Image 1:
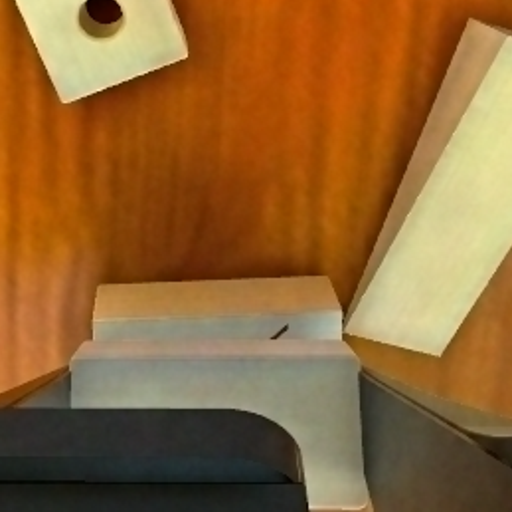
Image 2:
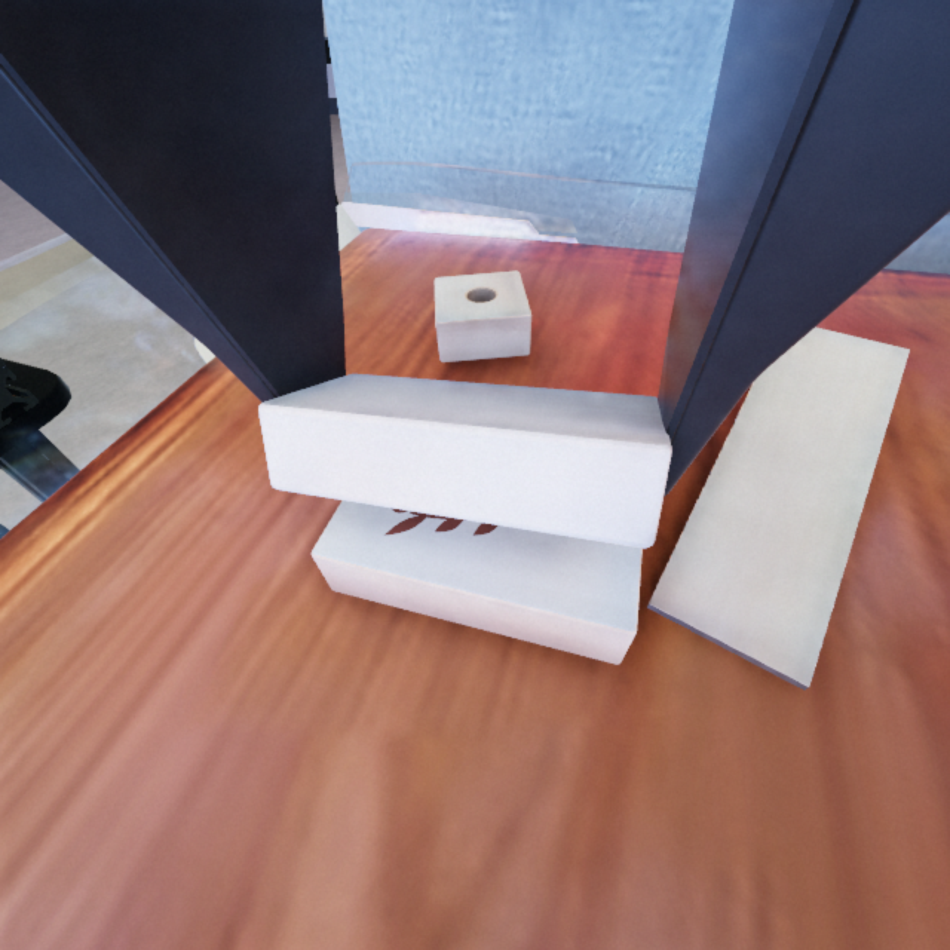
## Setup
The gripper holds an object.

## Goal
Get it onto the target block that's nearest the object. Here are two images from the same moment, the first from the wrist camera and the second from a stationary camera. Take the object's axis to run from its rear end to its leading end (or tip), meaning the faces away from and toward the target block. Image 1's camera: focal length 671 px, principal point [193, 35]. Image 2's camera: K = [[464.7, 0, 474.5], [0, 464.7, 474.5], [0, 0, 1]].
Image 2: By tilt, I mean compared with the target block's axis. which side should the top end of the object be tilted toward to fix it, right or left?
left

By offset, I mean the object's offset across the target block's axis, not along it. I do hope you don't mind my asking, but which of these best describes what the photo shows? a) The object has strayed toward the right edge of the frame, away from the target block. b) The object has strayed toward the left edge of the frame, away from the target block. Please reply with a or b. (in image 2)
b

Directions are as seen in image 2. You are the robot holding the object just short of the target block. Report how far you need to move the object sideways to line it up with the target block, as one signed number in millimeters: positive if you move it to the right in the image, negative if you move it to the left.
+1.9 mm

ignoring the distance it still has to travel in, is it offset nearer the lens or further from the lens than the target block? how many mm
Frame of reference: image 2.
further from the lens, 0.7 mm

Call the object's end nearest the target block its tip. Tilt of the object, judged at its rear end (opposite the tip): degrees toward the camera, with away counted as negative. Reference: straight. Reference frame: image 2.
-26°
